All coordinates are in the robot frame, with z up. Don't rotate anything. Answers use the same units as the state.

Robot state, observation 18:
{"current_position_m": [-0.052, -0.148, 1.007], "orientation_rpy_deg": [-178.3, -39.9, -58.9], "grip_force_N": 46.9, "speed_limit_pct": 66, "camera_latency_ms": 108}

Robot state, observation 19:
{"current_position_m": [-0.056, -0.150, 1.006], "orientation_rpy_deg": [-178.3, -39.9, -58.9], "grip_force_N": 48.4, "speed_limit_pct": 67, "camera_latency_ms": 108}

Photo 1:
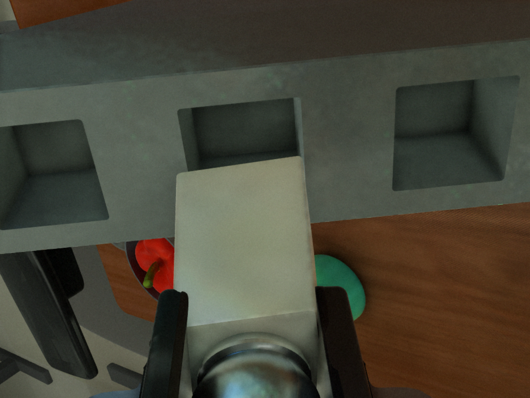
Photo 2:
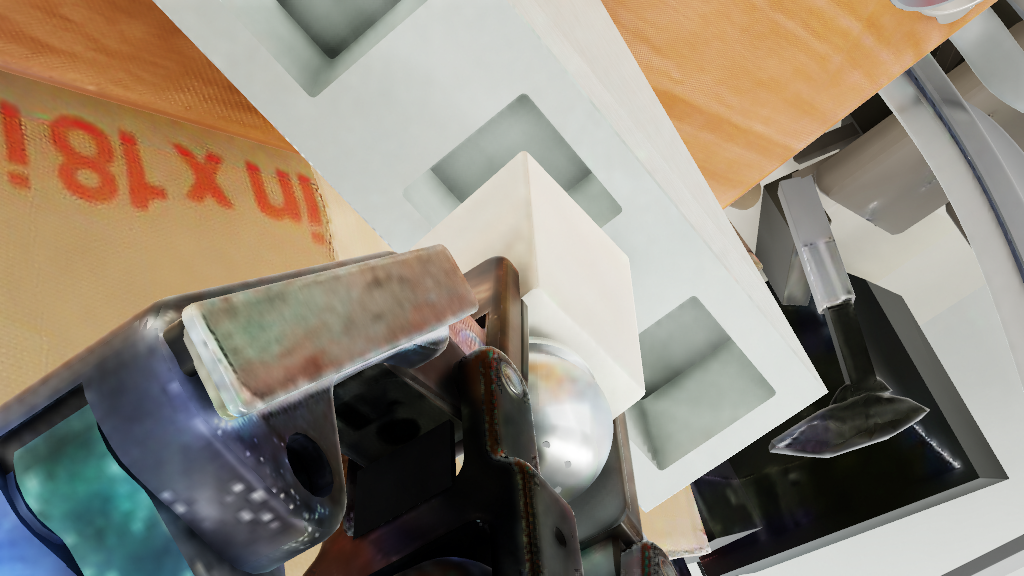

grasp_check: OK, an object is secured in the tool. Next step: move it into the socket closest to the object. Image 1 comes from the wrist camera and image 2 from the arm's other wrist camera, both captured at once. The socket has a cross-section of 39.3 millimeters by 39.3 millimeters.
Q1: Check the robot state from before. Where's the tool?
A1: [-0.056, -0.150, 1.006]

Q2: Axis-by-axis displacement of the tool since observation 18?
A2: [-0.004, -0.002, -0.001]
